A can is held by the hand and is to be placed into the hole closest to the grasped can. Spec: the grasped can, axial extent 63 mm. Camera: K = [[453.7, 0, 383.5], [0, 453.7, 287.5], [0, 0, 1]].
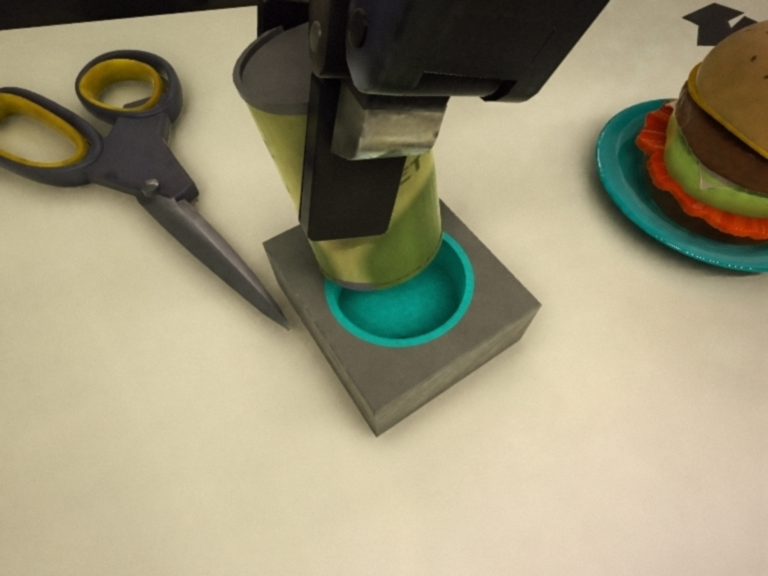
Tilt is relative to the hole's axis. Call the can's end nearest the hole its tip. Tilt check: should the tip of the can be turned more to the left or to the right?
left

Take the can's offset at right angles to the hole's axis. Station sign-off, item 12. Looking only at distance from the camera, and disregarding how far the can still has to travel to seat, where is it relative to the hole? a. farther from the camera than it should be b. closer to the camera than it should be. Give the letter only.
a

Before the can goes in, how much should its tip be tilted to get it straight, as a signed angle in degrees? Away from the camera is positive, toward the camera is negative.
+6°

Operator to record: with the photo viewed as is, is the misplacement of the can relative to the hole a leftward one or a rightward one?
Leftward

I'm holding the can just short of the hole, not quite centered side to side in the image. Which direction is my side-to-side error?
Leftward.

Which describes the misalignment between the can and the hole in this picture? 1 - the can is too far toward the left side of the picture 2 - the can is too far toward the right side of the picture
1
